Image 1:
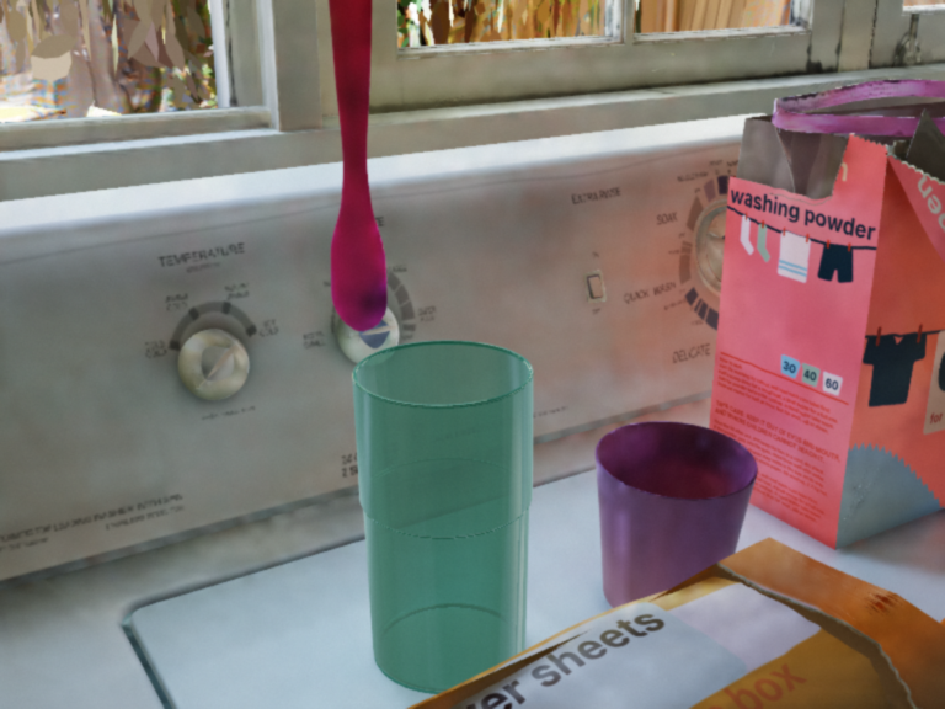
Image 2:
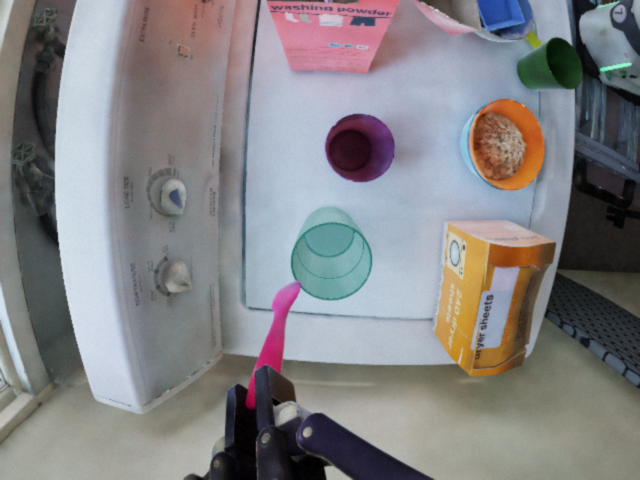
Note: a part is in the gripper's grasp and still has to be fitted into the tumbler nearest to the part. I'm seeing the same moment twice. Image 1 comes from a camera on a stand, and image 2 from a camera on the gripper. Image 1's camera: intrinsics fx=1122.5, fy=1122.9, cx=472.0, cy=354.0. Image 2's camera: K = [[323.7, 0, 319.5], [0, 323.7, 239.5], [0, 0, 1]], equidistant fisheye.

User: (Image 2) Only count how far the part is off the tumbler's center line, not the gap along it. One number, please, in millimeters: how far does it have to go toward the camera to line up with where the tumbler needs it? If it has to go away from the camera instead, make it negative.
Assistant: +23.0 mm
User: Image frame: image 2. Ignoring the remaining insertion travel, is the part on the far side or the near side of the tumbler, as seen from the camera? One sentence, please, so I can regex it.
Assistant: It is on the far side.
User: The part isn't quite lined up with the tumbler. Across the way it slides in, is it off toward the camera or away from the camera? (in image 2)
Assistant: away
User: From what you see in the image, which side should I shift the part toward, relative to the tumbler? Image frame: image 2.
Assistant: The right
